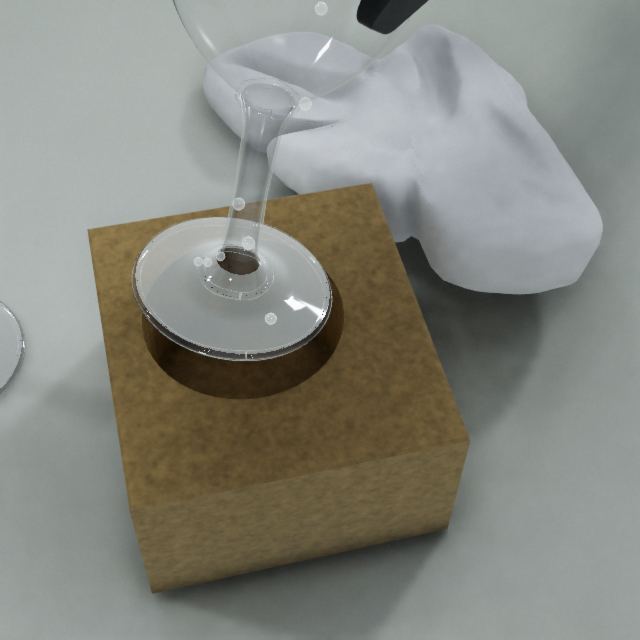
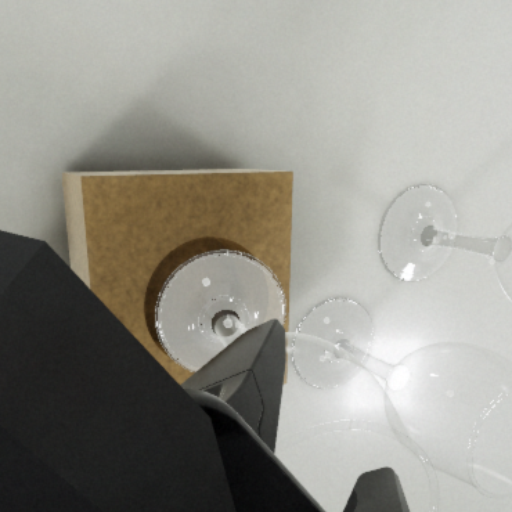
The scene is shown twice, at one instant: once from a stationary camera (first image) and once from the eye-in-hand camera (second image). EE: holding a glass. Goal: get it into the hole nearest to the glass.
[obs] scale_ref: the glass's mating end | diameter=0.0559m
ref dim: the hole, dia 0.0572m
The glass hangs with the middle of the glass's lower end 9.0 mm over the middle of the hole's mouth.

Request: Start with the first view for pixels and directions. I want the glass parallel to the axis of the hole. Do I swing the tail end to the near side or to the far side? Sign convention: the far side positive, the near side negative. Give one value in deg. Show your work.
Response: Leading end at (232, 288)
50 mm back along its center line: (261, 143)
If it were straight, that would be at (222, 158)
The difference has a component of 16.5 px to the far side
At about 2.87 px/mm, that's 16.5 / 2.87 = 5.7 mm
Its tail end leans asin(5.7 / 50) = 7° that way, so its leading end points to the near side
Answer: -7

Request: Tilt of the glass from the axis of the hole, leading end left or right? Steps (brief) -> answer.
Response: Leading end at (232, 288)
50 mm back along its center line: (261, 143)
If it were straight, that would be at (222, 158)
The difference has a component of 39.4 px right
At about 4.12 px/mm, that's 39.4 / 4.12 = 9.6 mm
Its tail end leans asin(9.6 / 50) = 11° that way, so its leading end points left
Answer: left

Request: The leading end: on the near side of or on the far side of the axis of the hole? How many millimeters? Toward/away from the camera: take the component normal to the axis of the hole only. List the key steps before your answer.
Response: The first view: leading end at (232, 288), hole at (243, 314)
The second view: leading end at (220, 314), hole at (208, 304)
Let g be the gap along the axis, d the offset away from the first view's camera, and s the offset to the right in the first view
s ≈ -2.5 mm
In the first view it looks 7.3 mm out along the axis: 0.61 g + 0.79 d + 0.01 s = 7.3
In the second view it looks 1.0 mm across the axis (down is positive): 0.89 d + 0.45 s = 1.0
Solving: g = 8.9 mm, d = 2.4 mm
Answer: far side, 2.4 mm
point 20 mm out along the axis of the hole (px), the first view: (240, 269)
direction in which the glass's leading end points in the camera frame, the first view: [-0.20, 0.69, 0.69]
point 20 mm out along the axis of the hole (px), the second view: (226, 315)
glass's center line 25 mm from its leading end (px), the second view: (231, 336)
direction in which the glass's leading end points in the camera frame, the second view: [-0.17, -0.42, 0.89]
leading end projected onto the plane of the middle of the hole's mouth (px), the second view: (213, 309)
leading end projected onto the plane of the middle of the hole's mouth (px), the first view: (234, 308)

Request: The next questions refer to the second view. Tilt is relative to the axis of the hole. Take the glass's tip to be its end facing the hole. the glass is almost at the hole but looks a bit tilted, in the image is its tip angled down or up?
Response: its tip is angled up.

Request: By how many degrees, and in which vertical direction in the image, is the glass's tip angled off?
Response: 5° up
